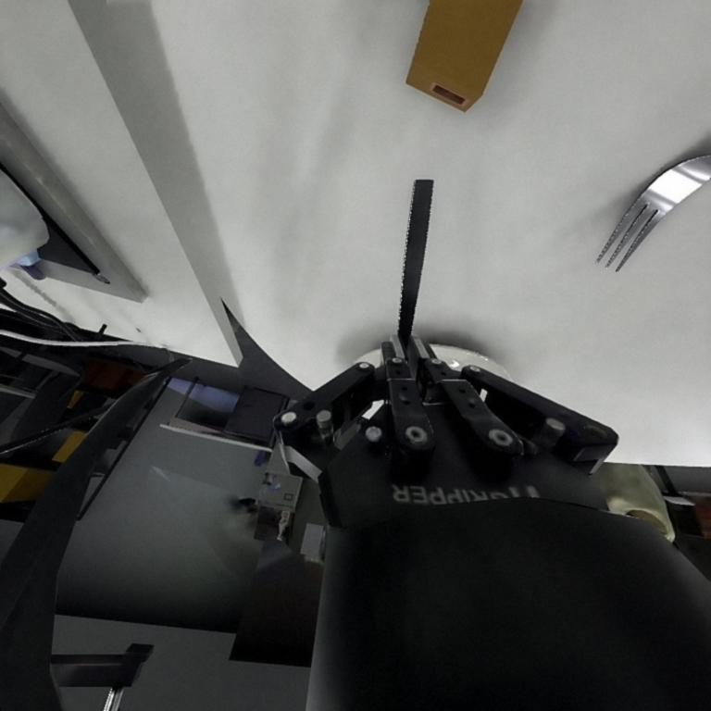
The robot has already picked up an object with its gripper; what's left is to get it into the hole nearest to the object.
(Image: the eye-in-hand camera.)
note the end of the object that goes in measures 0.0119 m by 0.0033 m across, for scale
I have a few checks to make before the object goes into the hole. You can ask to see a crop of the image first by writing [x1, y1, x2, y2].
[290, 70, 520, 300]
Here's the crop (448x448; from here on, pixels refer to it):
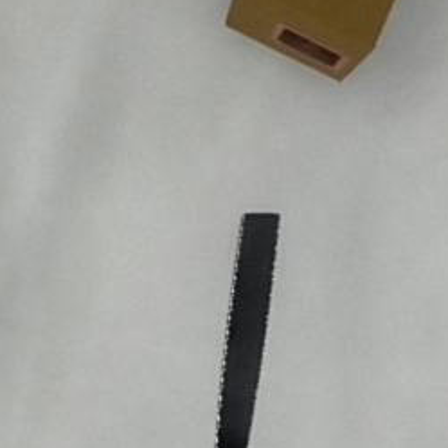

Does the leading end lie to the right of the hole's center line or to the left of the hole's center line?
Right

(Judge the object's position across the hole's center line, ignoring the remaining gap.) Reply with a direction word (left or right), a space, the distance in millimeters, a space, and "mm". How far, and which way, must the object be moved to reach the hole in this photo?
left 3 mm

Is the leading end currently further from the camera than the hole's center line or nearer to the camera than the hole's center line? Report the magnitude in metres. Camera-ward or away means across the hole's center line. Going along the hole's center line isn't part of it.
0.000 m

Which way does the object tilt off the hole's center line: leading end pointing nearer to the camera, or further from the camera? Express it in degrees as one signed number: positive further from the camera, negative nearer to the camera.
1
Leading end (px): [260, 213]
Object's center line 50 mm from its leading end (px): [236, 406]
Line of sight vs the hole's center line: 71°
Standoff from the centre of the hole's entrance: 0.031 m
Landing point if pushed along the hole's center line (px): [323, 52]
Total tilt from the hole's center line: 18°
